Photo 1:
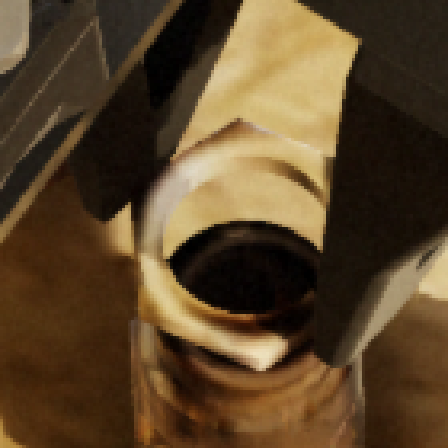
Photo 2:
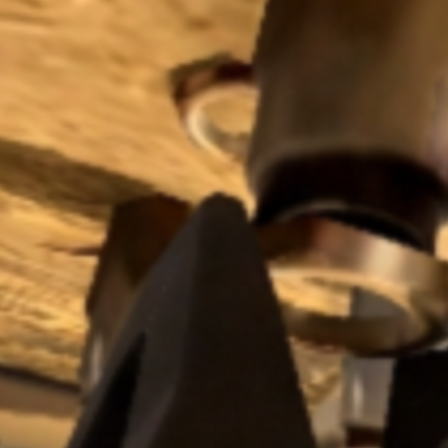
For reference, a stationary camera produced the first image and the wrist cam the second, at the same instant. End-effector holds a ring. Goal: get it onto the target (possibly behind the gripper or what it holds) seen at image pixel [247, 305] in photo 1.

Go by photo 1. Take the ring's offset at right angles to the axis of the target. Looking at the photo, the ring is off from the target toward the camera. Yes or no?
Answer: No
